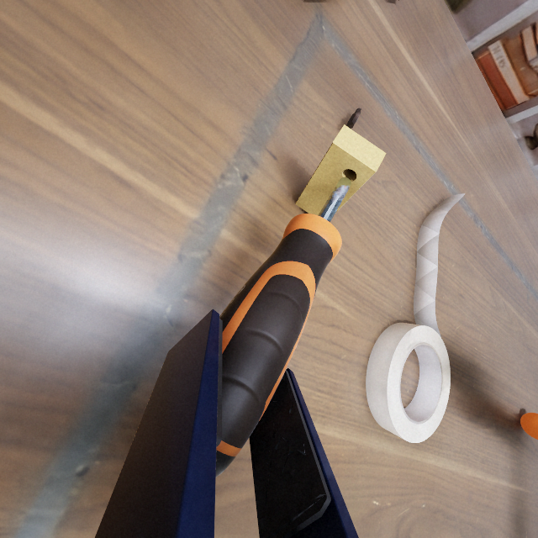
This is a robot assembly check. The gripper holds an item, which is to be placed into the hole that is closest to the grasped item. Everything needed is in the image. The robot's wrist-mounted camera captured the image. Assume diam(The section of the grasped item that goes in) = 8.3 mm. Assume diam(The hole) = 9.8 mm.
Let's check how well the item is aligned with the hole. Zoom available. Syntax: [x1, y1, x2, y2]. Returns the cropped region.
[280, 140, 380, 240]
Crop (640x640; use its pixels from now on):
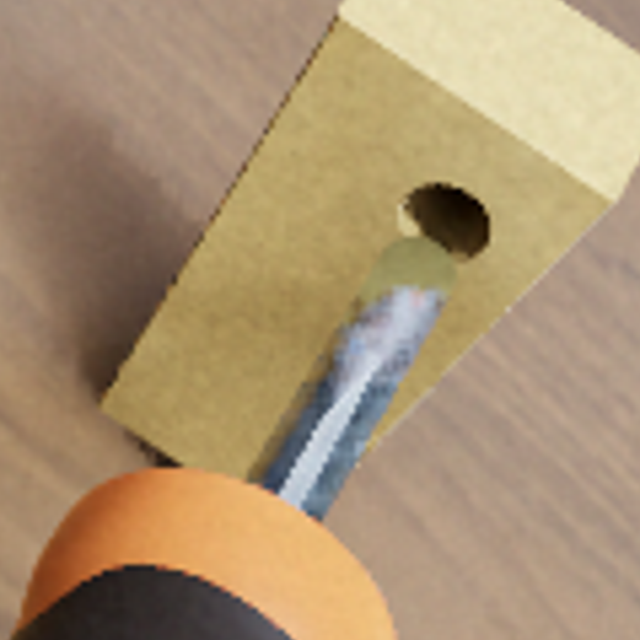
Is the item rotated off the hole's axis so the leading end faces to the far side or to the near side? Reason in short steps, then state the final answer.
If it were straight, the item would be seen about 46° from end-on
It's seen about 39° from end-on
Its rear end leans 46 - 39 = 7° to the near side, so its leading end points to the far side
Answer: far side
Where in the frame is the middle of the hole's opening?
(444, 223)
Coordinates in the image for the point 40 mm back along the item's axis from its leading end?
(264, 531)
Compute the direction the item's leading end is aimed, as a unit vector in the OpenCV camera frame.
[0.49, -0.75, 0.44]
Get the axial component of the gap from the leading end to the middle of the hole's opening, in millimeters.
5.2 mm
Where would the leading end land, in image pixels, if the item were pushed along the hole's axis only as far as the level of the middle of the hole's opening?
(437, 237)
